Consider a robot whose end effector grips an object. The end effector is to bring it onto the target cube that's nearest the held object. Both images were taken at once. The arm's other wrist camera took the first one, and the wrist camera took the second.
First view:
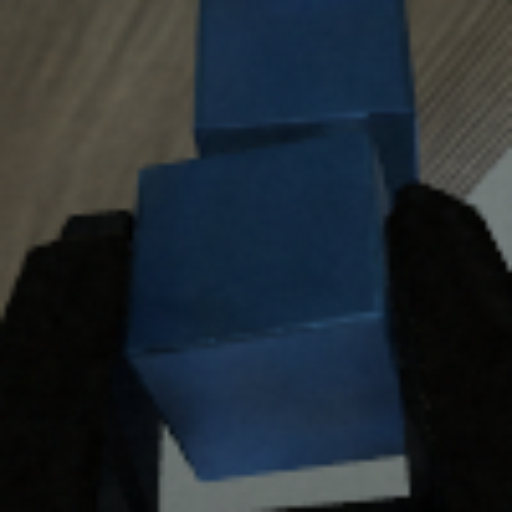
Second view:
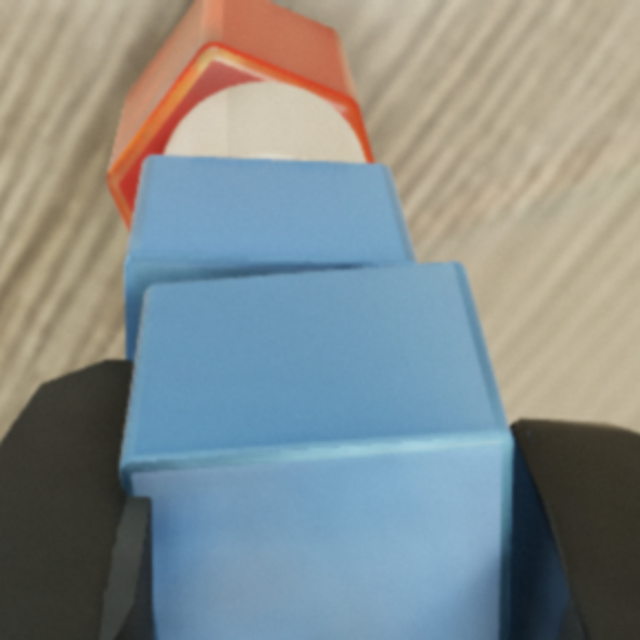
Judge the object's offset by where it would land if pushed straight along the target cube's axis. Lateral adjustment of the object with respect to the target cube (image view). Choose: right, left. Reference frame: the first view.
Right
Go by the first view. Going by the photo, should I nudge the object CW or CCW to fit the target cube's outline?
Nudge it 7° CW.
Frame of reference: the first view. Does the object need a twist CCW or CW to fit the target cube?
It needs a 7° twist CW.
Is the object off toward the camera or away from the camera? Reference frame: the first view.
away from the camera
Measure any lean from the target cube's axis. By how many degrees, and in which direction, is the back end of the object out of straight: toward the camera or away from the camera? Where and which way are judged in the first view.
4°, toward the camera
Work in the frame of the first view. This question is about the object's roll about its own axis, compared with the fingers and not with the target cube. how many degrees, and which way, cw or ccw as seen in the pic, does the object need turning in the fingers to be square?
7° cw
